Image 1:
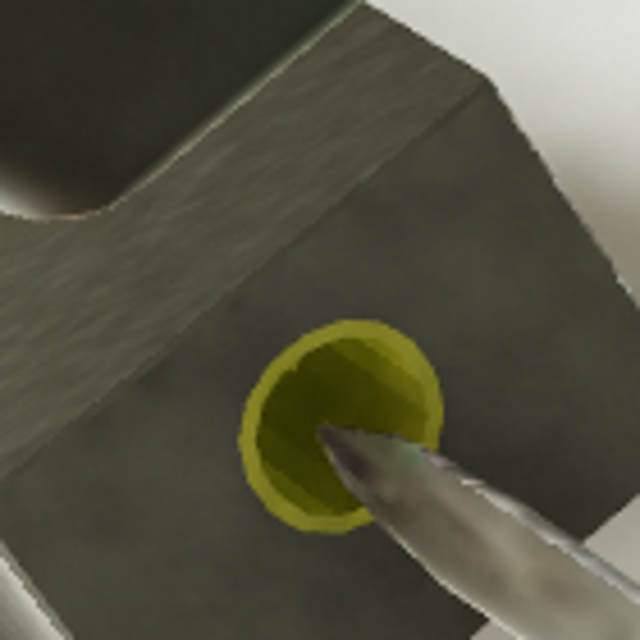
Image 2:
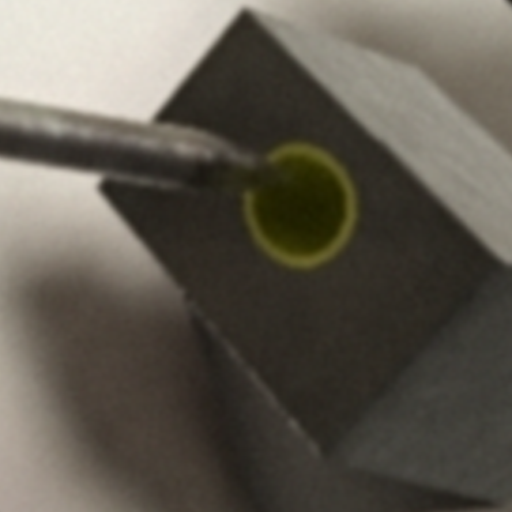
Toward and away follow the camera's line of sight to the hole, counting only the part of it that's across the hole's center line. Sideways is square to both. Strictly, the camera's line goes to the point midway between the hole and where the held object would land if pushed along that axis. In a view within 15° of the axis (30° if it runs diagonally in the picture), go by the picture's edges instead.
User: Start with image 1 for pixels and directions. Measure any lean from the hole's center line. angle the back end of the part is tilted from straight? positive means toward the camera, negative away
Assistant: -6°

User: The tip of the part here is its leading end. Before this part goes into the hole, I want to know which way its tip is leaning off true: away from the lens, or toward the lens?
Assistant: Toward the lens

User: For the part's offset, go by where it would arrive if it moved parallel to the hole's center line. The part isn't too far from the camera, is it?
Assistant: No, it isn't.
